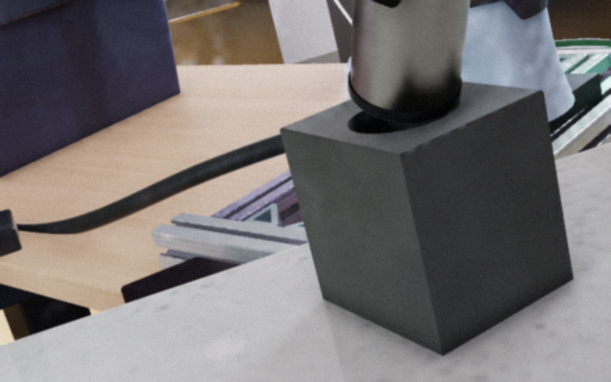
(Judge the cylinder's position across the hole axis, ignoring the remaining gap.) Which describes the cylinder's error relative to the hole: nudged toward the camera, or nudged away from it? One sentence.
It's nudged toward the camera.
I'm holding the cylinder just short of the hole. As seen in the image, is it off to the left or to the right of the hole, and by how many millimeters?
To the right, 1.8 mm
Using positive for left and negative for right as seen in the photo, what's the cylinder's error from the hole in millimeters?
-1.8 mm
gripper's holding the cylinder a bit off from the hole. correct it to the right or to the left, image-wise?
to the left
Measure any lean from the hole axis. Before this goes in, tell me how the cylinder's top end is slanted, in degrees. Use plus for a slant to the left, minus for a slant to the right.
-13°
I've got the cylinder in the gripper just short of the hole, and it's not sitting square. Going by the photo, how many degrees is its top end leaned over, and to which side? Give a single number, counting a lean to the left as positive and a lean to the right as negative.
-13°
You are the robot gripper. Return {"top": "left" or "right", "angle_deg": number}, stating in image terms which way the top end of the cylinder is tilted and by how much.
{"top": "right", "angle_deg": 13}
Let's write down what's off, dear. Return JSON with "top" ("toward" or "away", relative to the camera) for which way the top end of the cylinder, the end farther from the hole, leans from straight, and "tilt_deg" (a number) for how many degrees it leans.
{"top": "toward", "tilt_deg": 22}
